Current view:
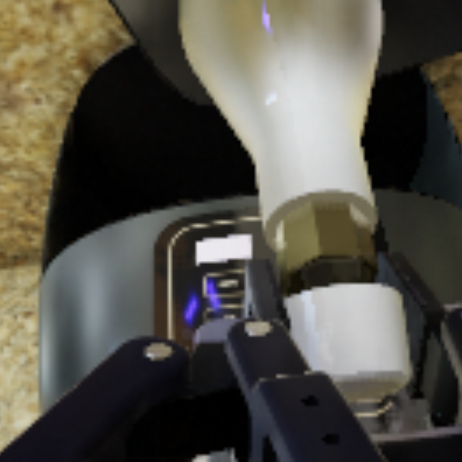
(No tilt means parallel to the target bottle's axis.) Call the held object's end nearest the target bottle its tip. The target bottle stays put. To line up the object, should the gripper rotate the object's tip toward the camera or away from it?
Rotate the tip 11° away from the camera.

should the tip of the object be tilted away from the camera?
yes

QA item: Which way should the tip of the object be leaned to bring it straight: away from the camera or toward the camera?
The tip should be leaned 11° away from the camera.

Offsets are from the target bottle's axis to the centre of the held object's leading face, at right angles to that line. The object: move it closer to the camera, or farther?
Farther
